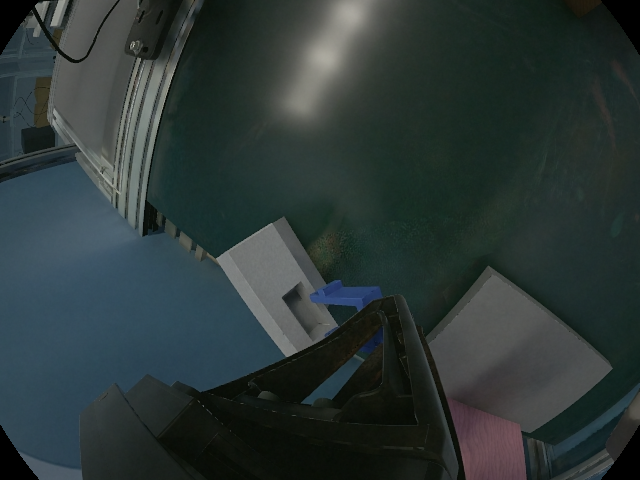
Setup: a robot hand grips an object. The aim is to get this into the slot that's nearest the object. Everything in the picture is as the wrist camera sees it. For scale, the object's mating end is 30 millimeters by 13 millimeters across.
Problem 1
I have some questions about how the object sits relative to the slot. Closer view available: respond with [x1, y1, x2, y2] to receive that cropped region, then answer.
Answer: [250, 250, 380, 380]
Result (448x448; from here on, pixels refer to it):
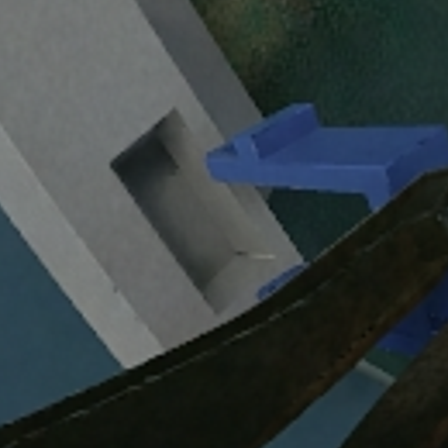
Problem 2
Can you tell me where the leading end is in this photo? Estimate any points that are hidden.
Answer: [255, 222]
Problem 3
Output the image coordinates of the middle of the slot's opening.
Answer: [196, 213]
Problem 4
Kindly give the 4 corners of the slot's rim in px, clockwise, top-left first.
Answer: [108, 163], [175, 106], [275, 257], [217, 317]
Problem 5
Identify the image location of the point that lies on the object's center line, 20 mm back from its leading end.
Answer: [332, 233]
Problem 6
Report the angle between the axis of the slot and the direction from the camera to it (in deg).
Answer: 32°
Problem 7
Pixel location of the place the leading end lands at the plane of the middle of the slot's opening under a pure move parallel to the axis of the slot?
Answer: [250, 221]
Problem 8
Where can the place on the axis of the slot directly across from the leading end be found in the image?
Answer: [201, 214]
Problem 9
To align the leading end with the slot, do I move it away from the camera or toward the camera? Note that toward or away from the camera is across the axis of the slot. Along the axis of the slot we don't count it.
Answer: toward
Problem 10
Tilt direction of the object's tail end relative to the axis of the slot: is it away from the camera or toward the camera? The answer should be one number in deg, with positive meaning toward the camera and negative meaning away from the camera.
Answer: 0
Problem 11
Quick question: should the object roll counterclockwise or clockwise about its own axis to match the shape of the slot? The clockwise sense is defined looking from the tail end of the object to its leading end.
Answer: counterclockwise
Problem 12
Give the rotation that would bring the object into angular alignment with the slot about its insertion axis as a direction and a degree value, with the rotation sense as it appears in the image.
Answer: anticlockwise 13 deg
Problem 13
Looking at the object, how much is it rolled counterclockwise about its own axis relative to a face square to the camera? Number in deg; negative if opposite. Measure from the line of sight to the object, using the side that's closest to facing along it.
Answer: +34
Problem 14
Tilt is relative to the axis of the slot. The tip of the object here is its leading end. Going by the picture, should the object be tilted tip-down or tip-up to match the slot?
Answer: tip-down
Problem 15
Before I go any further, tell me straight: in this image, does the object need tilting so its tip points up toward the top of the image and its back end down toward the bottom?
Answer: No
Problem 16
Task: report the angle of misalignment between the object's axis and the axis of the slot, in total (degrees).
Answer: 4°
